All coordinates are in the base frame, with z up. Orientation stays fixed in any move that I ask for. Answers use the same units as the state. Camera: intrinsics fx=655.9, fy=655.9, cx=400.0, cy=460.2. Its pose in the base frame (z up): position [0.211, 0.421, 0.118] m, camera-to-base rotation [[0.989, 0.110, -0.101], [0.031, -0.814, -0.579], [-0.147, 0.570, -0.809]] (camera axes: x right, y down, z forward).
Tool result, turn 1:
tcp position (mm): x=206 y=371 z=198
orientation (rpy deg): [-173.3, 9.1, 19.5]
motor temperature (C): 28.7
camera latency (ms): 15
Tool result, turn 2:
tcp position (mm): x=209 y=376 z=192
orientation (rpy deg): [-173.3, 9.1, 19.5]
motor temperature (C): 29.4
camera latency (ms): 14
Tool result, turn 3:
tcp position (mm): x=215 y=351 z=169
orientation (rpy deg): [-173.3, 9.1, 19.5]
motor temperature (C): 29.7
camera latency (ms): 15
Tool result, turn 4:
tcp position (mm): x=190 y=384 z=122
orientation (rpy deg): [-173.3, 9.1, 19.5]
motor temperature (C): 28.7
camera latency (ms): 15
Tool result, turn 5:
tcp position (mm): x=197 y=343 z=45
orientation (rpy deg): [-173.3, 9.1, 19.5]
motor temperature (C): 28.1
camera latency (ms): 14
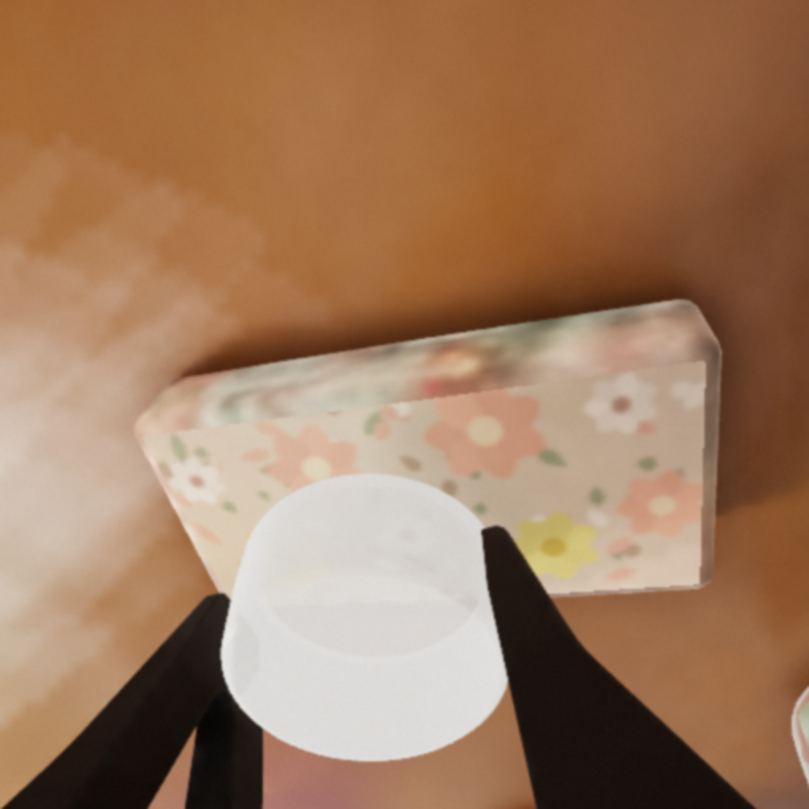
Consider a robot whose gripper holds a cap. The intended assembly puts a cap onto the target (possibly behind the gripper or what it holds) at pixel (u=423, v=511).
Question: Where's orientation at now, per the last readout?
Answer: [-173.3, 9.1, 19.5]
